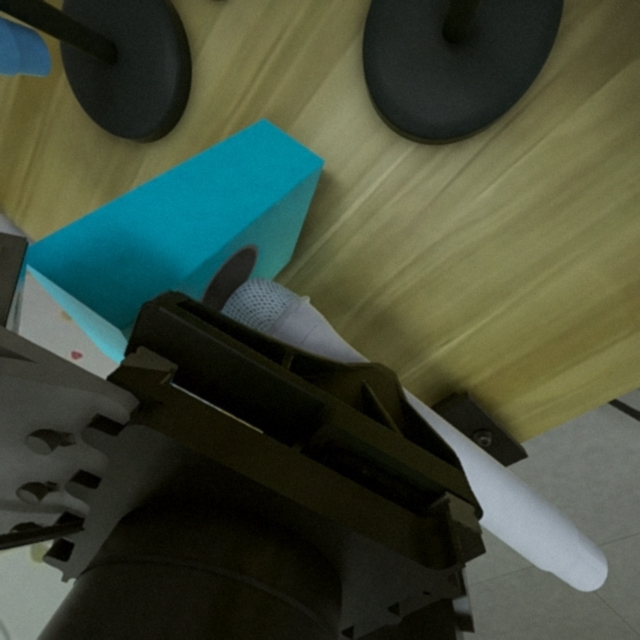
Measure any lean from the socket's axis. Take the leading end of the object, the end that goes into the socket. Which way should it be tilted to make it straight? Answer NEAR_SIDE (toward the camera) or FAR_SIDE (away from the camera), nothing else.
NEAR_SIDE
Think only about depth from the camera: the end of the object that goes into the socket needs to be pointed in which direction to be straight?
Toward the camera
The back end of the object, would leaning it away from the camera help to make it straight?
Yes
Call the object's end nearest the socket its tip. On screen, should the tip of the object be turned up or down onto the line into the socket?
down
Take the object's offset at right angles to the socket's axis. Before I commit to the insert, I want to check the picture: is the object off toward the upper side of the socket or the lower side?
It's off toward the lower side in the picture.
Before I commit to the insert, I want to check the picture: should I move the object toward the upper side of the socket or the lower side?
Move it toward the upper side in the picture.
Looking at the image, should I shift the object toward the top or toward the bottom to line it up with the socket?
Shift it toward the top of the image.
